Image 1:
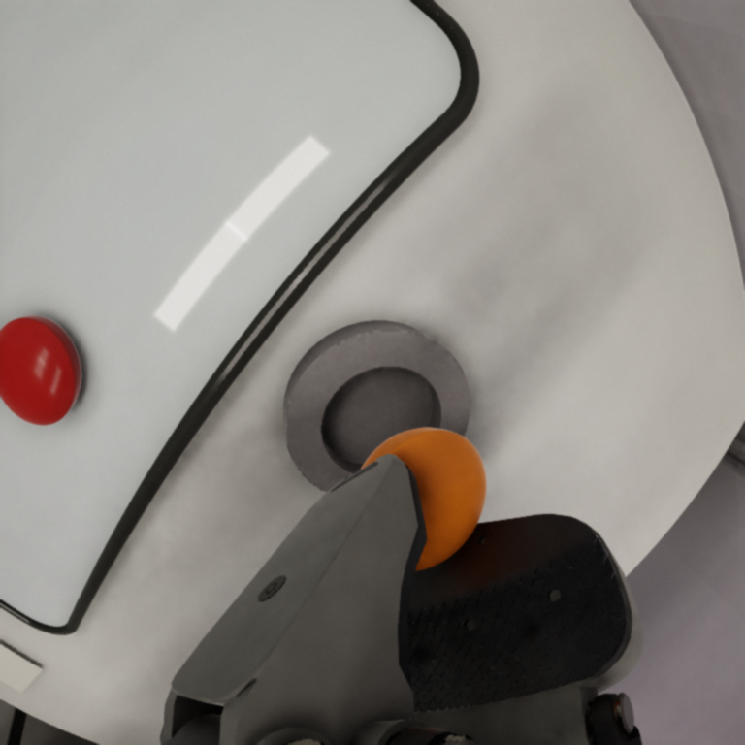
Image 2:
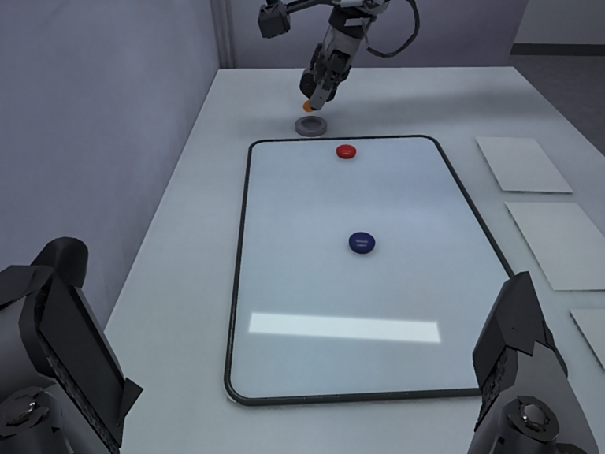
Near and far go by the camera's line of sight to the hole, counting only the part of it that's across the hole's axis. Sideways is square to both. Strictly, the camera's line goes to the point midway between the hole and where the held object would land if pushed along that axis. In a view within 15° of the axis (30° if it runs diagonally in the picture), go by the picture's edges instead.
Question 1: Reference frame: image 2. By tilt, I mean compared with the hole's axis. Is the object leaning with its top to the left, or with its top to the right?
Top to the left

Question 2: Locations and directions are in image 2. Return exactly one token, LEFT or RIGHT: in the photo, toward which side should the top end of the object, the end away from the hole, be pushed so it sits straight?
RIGHT

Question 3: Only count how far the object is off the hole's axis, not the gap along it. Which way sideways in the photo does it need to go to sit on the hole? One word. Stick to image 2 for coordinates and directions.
left
